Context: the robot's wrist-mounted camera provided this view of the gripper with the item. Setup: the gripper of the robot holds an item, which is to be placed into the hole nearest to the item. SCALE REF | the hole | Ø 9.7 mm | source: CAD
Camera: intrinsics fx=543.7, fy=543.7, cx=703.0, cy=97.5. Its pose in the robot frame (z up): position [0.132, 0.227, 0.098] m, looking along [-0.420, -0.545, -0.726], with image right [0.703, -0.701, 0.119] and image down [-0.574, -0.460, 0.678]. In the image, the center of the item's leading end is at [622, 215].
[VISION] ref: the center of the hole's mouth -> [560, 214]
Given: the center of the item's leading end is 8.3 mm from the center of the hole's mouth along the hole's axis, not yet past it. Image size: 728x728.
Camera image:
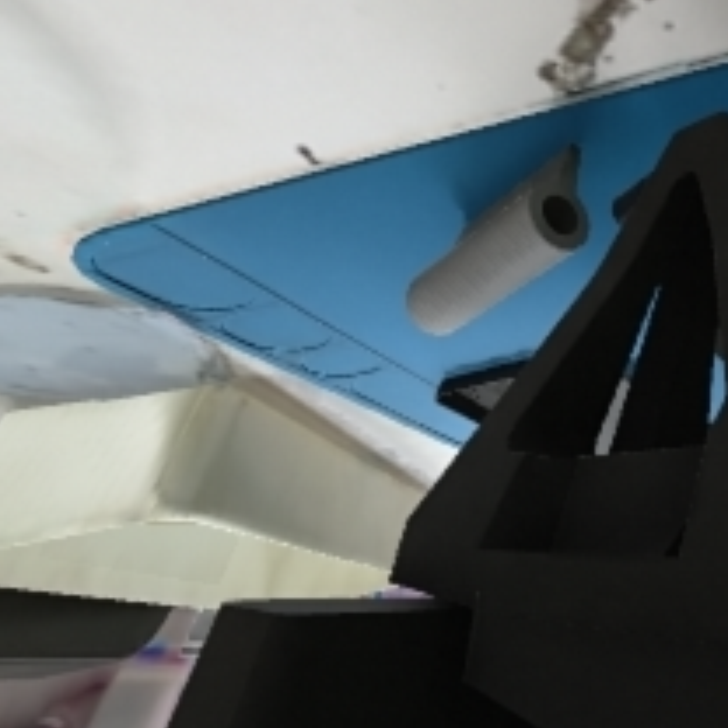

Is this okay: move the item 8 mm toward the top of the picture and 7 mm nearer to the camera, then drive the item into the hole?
Not yet. Tilt the item's rear end 5° nearer to the camera, pivoting on its leading end. Then make that move, and push it straight in.

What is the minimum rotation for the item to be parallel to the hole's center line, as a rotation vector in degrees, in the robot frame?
[0, -3, 3]

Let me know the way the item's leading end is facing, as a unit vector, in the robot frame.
[-0.99, 0.12, 0.06]

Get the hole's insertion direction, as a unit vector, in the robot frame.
[-1.00, 0.07, 0.00]
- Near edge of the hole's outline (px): [547, 223]
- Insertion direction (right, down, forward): [-0.75, 0.54, 0.38]
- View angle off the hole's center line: 49°
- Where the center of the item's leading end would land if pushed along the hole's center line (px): [597, 232]
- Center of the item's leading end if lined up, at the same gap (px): [586, 196]
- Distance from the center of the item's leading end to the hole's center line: 10 mm
